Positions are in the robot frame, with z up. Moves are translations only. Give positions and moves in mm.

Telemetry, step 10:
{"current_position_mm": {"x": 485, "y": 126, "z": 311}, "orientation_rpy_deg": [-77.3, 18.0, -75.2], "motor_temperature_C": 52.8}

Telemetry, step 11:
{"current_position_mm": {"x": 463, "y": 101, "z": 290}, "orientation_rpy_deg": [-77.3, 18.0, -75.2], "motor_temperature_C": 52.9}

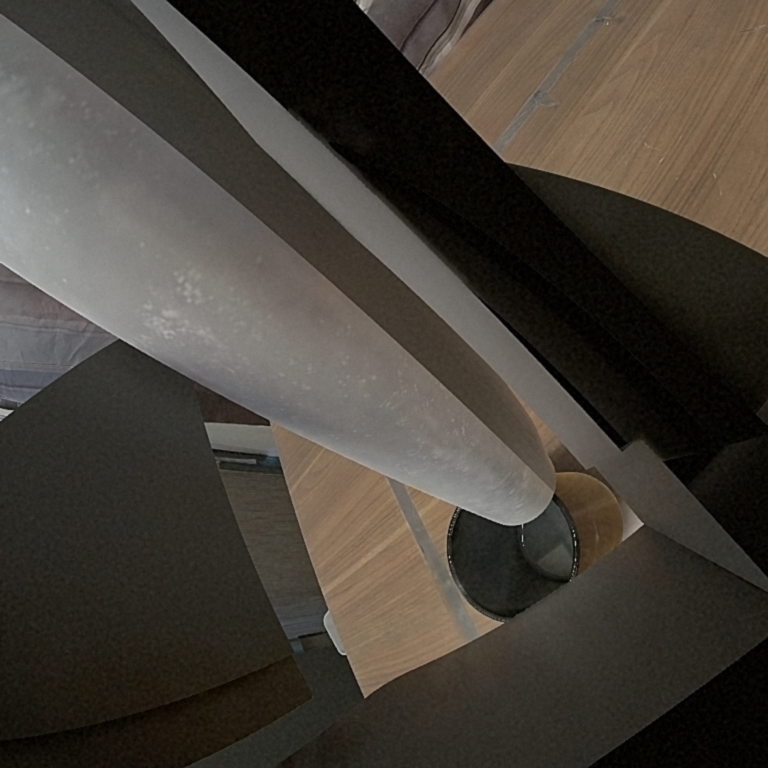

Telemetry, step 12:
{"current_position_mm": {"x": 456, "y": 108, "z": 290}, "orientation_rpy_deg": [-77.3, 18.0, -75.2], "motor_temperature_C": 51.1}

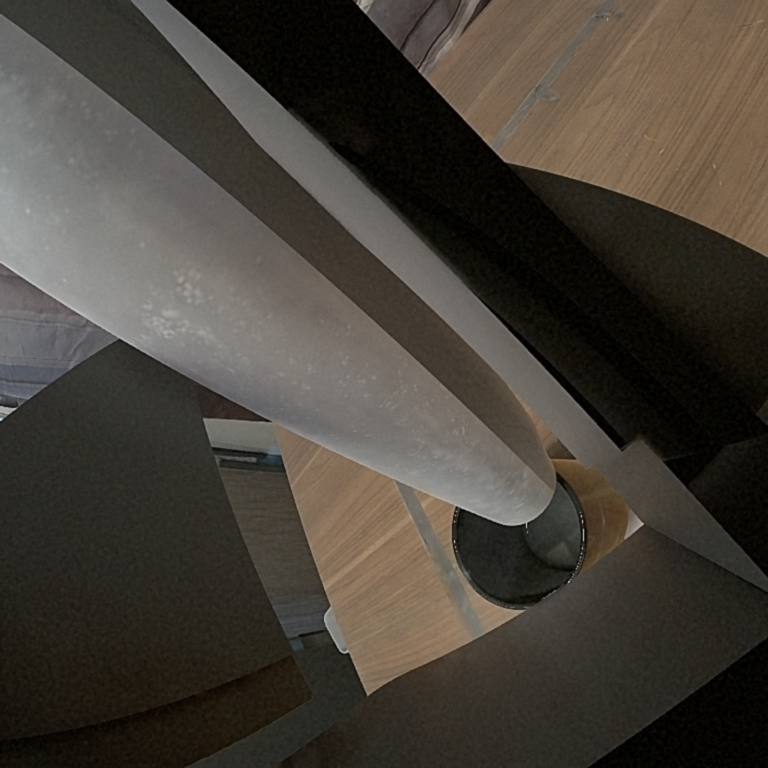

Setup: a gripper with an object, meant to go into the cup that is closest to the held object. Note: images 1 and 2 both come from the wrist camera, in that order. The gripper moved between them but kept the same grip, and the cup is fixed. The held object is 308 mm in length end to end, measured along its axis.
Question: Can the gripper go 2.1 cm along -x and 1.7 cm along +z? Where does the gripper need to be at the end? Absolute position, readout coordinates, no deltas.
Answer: {"x": 435, "y": 108, "z": 307}
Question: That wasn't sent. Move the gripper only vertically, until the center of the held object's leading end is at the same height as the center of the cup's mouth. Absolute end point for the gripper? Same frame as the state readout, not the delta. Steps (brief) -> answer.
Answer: Now at {"x": 456, "y": 108, "z": 290}
Move by {"x": 0, "y": 0, "z": -14}
x: 456 + 0 = 456
y: 108 + 0 = 108
z: 290 - 14 = 276
=> {"x": 456, "y": 108, "z": 276}
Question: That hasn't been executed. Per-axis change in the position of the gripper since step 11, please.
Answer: {"x": -7, "y": 7, "z": 0}
